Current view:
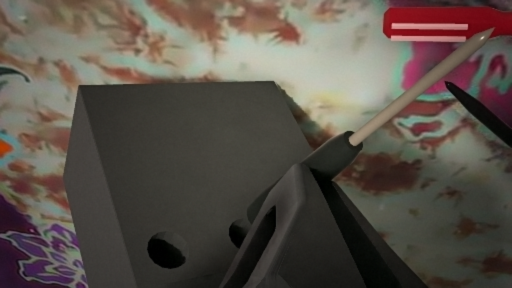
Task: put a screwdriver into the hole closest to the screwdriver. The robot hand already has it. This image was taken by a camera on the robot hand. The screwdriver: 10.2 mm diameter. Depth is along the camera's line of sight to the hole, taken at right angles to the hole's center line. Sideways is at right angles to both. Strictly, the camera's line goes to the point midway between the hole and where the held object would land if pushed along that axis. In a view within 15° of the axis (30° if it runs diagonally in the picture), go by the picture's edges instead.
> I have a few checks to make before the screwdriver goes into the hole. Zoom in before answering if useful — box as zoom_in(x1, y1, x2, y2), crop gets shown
zoom_in(190, 188, 290, 288)
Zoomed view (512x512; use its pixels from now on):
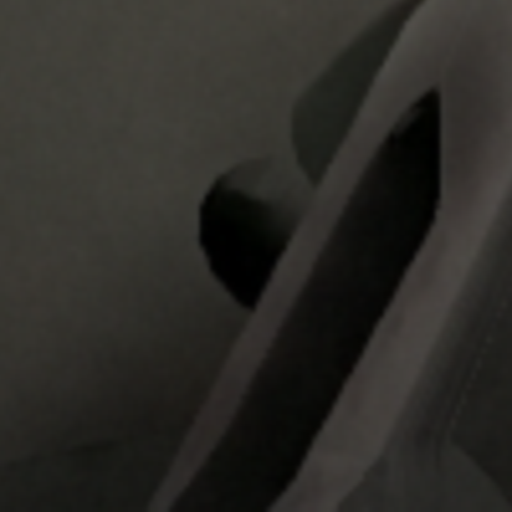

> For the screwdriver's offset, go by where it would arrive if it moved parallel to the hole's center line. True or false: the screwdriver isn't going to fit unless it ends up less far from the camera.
False

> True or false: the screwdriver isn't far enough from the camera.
True

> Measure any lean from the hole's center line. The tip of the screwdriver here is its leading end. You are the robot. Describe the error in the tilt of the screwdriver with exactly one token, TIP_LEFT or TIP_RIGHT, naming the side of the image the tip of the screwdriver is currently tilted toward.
TIP_LEFT

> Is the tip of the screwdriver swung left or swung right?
It's swung left.
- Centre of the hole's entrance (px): (294, 241)
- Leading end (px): (343, 155)
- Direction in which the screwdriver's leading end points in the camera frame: [-0.48, 0.49, 0.73]
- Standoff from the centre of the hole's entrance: 12 mm
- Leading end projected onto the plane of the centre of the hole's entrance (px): (278, 259)
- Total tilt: 12 deg
